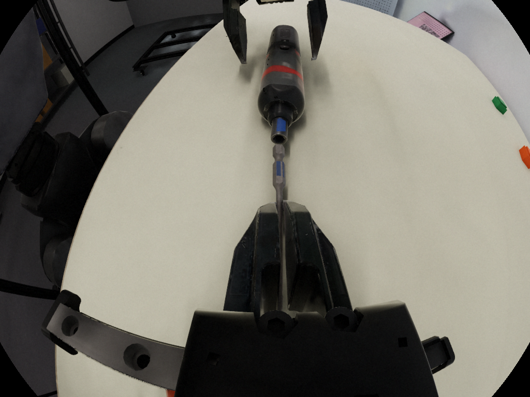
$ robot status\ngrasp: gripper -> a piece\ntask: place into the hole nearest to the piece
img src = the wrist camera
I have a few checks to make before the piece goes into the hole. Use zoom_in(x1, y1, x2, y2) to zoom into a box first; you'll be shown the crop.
zoom_in(230, 110, 330, 210)
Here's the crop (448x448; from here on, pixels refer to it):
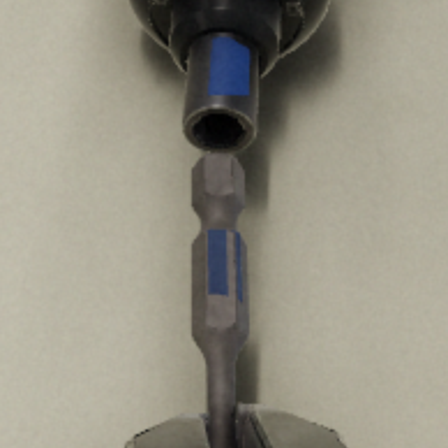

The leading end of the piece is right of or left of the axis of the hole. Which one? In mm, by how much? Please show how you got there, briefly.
Leading end at [217, 163], hole at [219, 131]
Gap along the axis ≈ 6.3 mm
Pushed straight in, it lands at [219, 128]
Its miss has a component of 0.1 px right
Scale that way ≈ 7.28 px/mm
Offset = 0.1 / 7.28 = 0.0 mm
Answer: 0.0 mm

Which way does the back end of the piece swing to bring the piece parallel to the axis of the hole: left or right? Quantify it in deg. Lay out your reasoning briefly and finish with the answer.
Leading end at [217, 163]
30 mm back along its center line: [220, 371]
If it were straight, that would be at [203, 365]
The difference has a component of 17.6 px right
At about 8.49 px/mm, that's 17.6 / 8.49 = 2.1 mm
Its back end leans asin(2.1 / 30) = 4° that way, so its leading end points left
Answer: left, 4 degrees

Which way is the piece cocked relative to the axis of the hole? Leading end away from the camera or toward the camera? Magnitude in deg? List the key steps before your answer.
Leading end at [217, 163]
30 mm back along its center line: [220, 371]
If it were straight, that would be at [203, 365]
The difference has a component of 6.5 px away from the camera
At about 3.82 px/mm, that's 6.5 / 3.82 = 1.7 mm
Its back end leans asin(1.7 / 30) = 3° that way, so its leading end points toward the camera
Answer: toward, 3 degrees

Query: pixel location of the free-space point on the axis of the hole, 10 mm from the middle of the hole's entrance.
[215, 188]

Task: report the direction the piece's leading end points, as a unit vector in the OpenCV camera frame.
[0.02, -0.93, 0.37]
